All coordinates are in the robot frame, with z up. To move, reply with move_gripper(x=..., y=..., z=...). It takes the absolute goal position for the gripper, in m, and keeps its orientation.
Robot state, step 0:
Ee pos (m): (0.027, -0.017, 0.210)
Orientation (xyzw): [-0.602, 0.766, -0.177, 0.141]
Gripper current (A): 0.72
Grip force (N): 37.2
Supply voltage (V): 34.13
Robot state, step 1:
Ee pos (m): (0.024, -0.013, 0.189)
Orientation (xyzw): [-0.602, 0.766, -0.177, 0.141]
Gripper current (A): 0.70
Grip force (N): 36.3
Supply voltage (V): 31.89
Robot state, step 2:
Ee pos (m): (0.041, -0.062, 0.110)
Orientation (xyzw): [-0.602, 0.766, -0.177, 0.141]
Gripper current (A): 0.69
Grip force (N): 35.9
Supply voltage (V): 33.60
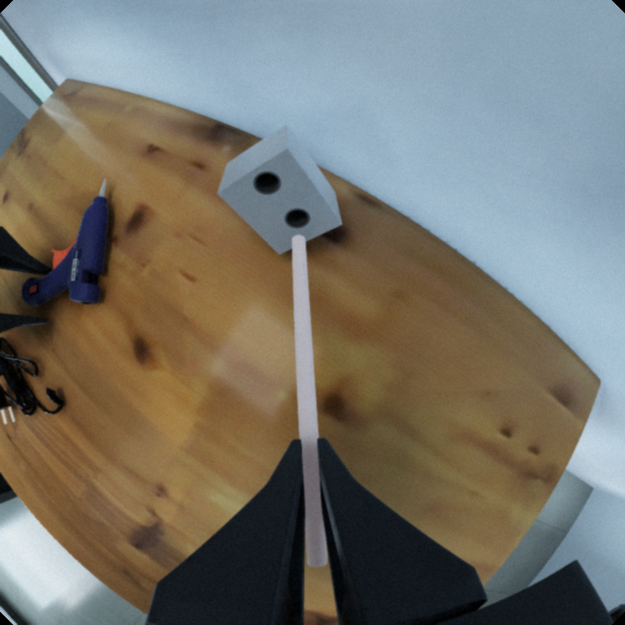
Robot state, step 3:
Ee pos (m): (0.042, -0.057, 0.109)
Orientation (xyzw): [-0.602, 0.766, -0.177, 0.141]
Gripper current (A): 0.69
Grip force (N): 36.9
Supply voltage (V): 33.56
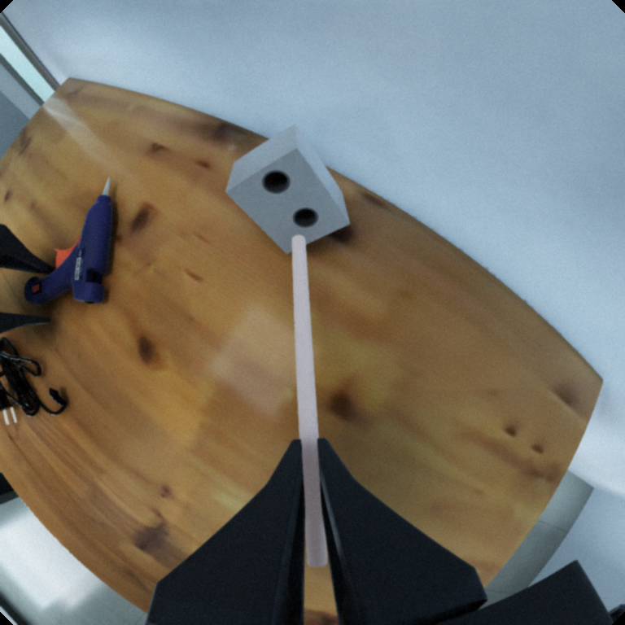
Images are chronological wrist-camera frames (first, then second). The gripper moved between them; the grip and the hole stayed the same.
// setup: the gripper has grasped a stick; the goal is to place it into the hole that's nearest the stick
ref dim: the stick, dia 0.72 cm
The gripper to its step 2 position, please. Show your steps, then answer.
Now at (0.042, -0.057, 0.109)
Move by (-0.001, -0.005, 0.001)
x: 0.042 - 0.001 = 0.041
y: -0.057 - 0.005 = -0.062
z: 0.109 + 0.001 = 0.110
Final answer: move_gripper(x=0.041, y=-0.062, z=0.110)
